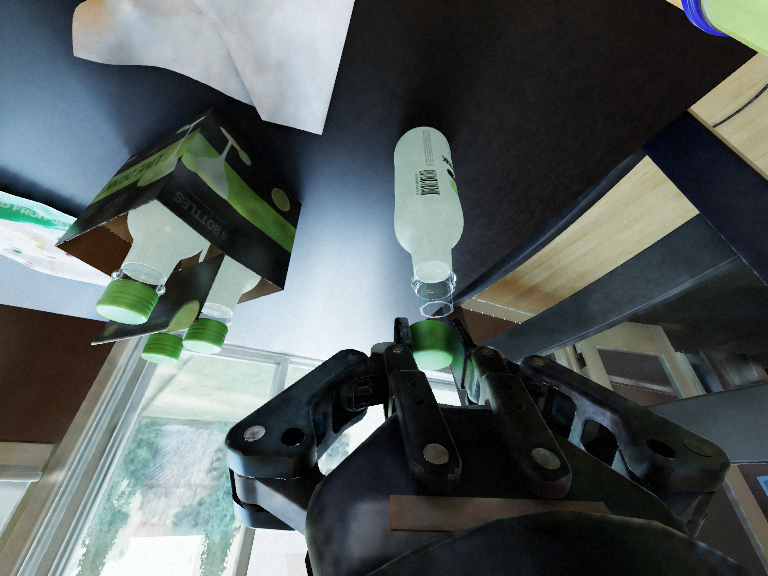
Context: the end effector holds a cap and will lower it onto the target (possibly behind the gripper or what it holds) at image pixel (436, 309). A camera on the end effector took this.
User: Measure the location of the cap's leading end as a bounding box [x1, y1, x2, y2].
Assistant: [404, 319, 450, 343]
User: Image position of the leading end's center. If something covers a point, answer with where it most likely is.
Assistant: (427, 331)
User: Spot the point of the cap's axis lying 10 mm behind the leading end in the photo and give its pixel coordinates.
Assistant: (428, 347)
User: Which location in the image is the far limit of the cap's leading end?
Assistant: (428, 343)
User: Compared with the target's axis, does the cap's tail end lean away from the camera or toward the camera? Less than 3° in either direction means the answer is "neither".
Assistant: toward
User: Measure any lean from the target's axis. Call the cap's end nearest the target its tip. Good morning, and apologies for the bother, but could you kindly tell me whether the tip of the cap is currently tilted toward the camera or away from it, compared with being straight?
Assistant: Away
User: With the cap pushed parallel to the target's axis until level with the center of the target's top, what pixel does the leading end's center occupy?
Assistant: (426, 310)
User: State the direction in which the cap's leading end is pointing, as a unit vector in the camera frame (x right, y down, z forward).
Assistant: [0.02, -0.77, 0.64]
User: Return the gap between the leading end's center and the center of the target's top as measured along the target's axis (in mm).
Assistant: 14
